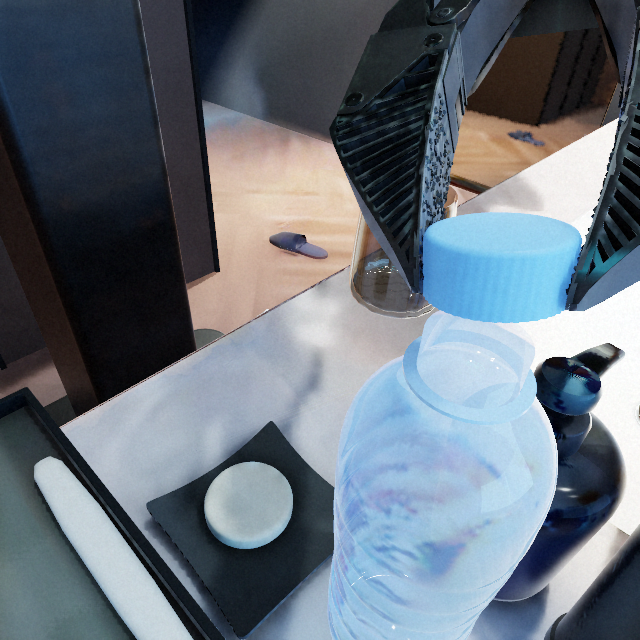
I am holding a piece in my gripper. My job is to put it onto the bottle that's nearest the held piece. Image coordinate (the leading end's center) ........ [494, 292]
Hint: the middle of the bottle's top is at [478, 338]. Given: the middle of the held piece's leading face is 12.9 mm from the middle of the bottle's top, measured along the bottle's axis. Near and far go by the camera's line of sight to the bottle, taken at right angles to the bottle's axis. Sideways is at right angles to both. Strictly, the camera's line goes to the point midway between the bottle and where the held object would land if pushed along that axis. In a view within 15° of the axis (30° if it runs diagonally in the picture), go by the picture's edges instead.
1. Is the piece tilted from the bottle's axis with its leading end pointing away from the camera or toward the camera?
toward
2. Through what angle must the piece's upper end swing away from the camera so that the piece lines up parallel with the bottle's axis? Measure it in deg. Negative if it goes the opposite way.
-8
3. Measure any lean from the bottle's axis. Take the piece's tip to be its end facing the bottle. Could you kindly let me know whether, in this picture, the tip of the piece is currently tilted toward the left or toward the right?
The tip is tilted toward the right.
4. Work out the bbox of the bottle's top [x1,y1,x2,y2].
[423, 305, 535, 376]
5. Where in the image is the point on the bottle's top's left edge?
[424, 322]
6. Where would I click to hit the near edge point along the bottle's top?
[467, 372]
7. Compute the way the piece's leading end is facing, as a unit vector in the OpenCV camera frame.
[0.08, 0.90, 0.43]
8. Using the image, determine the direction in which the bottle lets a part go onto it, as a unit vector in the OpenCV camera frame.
[-0.04, 0.79, 0.62]
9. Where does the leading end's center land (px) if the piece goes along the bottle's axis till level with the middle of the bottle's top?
[479, 337]
